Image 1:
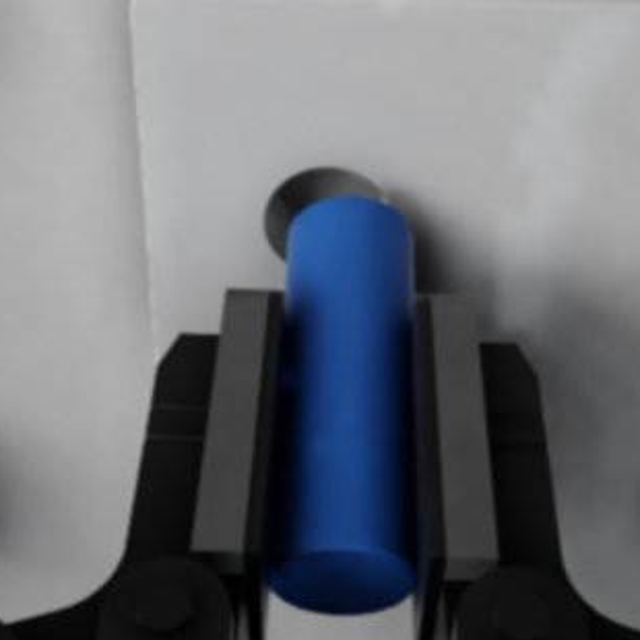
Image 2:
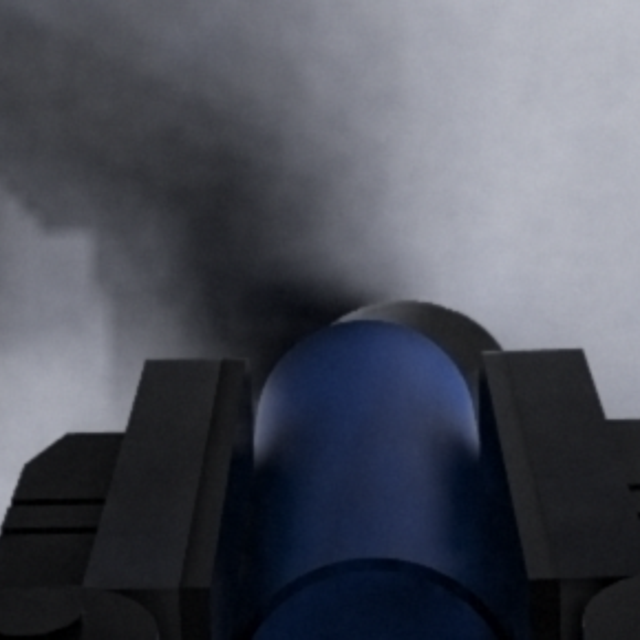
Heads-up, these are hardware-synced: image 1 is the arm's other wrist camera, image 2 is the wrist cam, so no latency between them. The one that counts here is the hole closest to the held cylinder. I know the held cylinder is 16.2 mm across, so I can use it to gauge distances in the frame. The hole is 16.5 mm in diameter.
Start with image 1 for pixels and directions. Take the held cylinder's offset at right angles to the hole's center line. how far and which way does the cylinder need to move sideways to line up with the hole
3.0 mm left

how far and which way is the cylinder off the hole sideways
3.0 mm right

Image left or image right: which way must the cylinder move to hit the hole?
Image left

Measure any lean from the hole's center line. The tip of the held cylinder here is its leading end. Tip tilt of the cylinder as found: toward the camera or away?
As found, the tip is tilted 15° toward the camera.

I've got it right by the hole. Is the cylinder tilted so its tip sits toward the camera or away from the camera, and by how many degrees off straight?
Tip toward the camera, 15°
